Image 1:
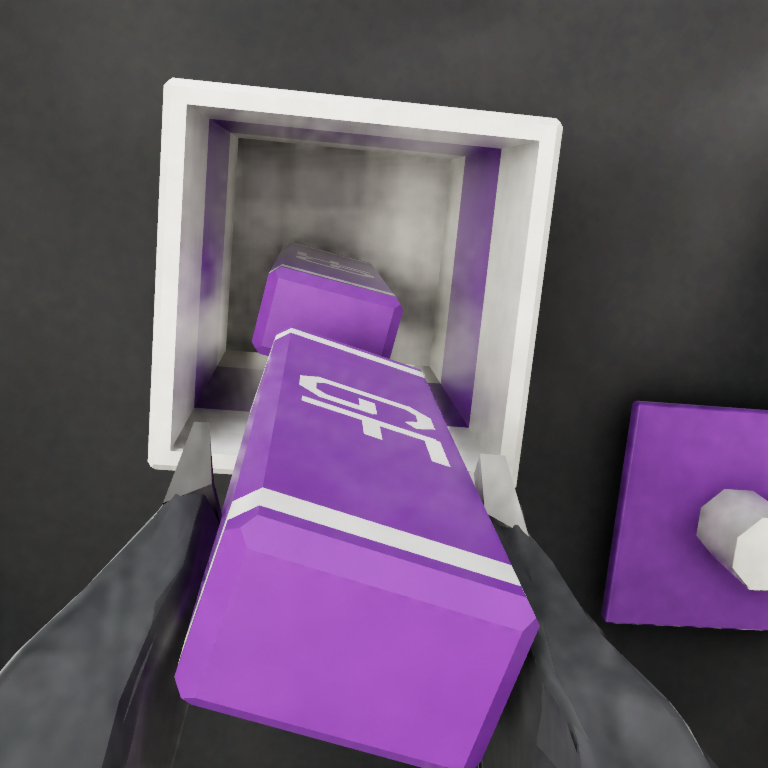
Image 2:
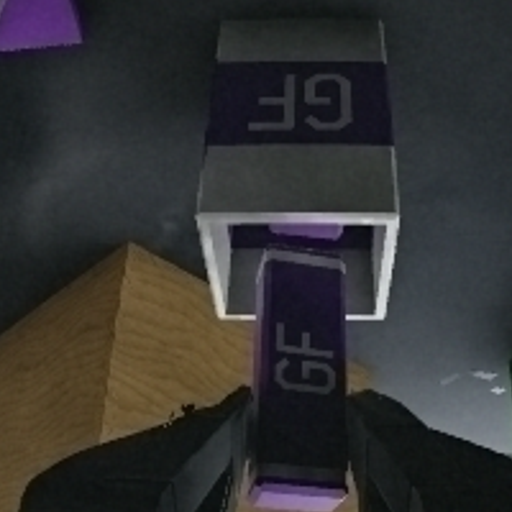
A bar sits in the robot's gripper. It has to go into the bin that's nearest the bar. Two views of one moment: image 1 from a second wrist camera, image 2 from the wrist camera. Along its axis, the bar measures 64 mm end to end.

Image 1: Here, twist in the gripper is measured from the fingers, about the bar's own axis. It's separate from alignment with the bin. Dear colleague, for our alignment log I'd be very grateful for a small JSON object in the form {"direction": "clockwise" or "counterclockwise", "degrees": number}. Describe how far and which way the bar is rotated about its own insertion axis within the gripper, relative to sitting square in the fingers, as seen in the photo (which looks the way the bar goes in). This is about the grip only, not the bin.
{"direction": "clockwise", "degrees": 14}
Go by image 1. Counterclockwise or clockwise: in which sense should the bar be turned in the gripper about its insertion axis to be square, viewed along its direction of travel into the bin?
Counterclockwise
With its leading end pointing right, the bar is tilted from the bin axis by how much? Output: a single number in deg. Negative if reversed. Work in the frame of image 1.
0
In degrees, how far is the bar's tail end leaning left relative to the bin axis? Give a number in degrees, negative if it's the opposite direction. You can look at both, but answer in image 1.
0
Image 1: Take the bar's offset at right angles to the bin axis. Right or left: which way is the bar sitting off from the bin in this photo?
left
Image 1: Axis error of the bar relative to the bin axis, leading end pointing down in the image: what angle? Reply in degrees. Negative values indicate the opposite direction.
-2
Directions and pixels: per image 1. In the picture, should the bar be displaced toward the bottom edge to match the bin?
No
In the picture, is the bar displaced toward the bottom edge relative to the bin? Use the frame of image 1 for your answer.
Yes
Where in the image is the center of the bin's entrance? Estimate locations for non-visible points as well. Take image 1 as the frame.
(351, 299)
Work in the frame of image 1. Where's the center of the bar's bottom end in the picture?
(339, 392)
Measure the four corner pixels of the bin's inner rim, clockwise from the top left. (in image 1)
(185, 103), (540, 140), (498, 473), (169, 451)
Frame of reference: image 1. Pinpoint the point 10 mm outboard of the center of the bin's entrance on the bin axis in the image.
(354, 309)
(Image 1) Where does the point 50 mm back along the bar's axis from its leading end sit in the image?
(351, 562)
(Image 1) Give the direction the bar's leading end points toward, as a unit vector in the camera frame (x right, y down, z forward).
[-0.07, -0.24, 0.97]
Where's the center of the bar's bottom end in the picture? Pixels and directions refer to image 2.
(300, 259)
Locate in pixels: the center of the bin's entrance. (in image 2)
(299, 273)
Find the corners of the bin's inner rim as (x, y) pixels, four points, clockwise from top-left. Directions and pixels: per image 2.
(207, 223), (387, 223), (375, 316), (225, 315)
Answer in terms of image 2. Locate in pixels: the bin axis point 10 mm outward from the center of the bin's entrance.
(298, 305)
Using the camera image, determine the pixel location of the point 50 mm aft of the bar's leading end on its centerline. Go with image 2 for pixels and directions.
(298, 442)
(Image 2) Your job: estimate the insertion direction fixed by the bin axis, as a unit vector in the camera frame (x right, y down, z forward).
[0.02, -0.88, 0.47]
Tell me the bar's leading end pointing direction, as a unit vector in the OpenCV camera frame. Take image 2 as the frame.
[0.02, -0.87, 0.50]
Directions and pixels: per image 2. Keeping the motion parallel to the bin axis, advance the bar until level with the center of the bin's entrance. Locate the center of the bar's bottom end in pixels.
(300, 248)
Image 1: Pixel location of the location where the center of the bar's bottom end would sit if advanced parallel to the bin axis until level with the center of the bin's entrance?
(338, 386)
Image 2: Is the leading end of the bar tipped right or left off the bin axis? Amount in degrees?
0 deg
